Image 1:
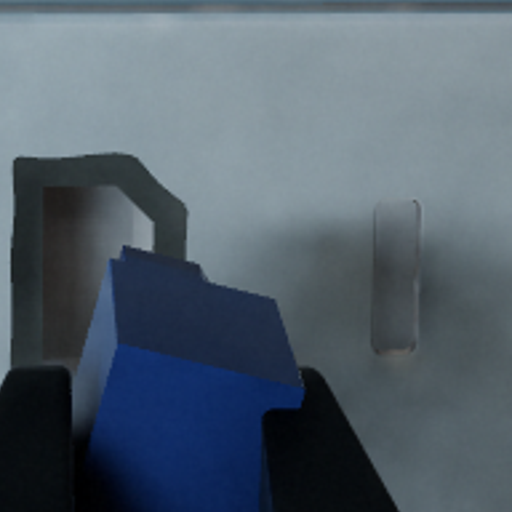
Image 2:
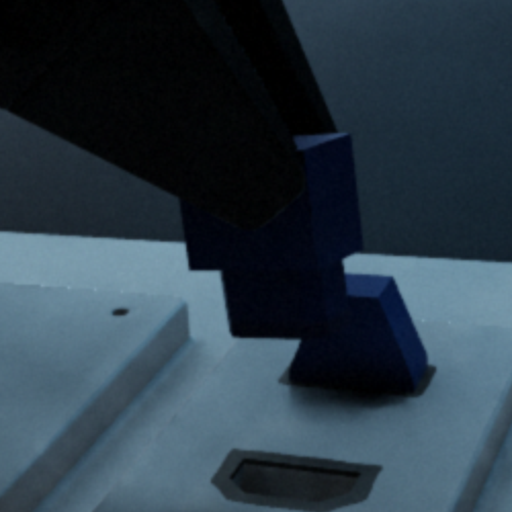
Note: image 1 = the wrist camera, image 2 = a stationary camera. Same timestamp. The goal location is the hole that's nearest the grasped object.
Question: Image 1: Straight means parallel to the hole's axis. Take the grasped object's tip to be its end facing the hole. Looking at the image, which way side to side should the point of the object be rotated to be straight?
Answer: Left

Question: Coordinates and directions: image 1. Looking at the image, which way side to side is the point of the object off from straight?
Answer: Right

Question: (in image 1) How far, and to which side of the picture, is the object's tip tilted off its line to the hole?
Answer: 8° to the right

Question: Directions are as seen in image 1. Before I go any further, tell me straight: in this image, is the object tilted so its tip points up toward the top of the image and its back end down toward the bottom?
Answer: Yes

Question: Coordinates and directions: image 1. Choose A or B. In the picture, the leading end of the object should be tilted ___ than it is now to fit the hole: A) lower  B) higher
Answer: A

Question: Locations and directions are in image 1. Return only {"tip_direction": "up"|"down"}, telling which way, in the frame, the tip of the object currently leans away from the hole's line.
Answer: {"tip_direction": "up"}
